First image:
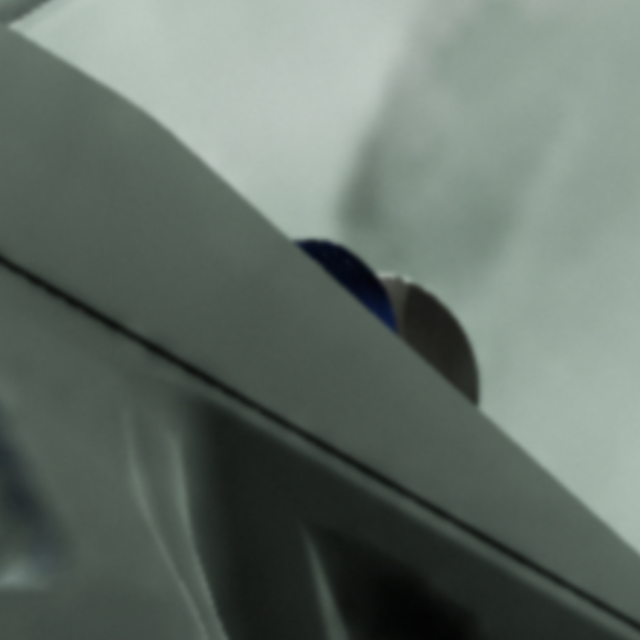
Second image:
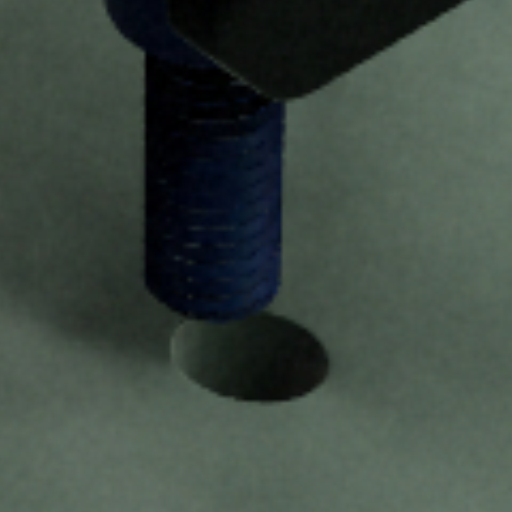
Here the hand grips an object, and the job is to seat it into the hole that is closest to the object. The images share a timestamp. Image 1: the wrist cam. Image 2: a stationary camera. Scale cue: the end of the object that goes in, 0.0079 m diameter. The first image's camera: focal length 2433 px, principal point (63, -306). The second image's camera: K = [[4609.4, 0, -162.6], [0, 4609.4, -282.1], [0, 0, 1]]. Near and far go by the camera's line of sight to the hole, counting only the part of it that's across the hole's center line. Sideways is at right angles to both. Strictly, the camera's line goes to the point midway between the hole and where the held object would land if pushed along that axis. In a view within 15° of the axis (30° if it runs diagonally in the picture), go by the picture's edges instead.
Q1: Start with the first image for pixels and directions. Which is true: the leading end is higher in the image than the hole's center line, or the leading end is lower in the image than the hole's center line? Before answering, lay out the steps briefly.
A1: Leading end at (318, 332), hole at (381, 377)
Gap along the axis ≈ 5.1 mm
Pushed straight in, it lands at (364, 313)
Its miss has a component of 66.1 px up in the image
Scale that way ≈ 23.09 px/mm
Offset = 66.1 / 23.09 = 2.9 mm
Answer: higher
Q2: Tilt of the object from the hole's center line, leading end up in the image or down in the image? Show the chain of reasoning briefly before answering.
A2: Leading end at (318, 332)
10 mm back along its center line: (194, 344)
If it were straight, that would be at (217, 373)
The difference has a component of 35.5 px up in the image
At about 25.89 px/mm, that's 35.5 / 25.89 = 1.4 mm
Its back end leans asin(1.4 / 10) = 8° that way, so its leading end points down in the image
Answer: down
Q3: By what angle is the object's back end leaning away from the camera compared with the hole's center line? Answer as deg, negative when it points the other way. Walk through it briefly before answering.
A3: If it were straight, the object would be seen about 26° from end-on
It's seen about 30° from end-on
Its back end leans 30 - 26 = 4° away from the camera, so its leading end points toward the camera
Answer: 4
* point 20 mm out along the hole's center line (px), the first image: (180, 473)
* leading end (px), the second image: (211, 281)
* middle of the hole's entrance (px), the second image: (249, 353)
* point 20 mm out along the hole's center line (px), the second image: (294, 63)
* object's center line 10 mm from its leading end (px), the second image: (213, 144)
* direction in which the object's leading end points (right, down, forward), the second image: [0.03, 0.84, 0.55]
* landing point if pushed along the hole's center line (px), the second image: (200, 353)
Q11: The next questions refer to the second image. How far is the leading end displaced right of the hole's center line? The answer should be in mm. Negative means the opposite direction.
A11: -2.8
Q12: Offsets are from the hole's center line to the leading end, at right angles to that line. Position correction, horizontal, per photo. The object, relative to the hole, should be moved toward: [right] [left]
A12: Right
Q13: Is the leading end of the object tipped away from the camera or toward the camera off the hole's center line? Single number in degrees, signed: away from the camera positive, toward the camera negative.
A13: 6
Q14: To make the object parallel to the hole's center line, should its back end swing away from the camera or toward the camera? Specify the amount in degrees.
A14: 6° away
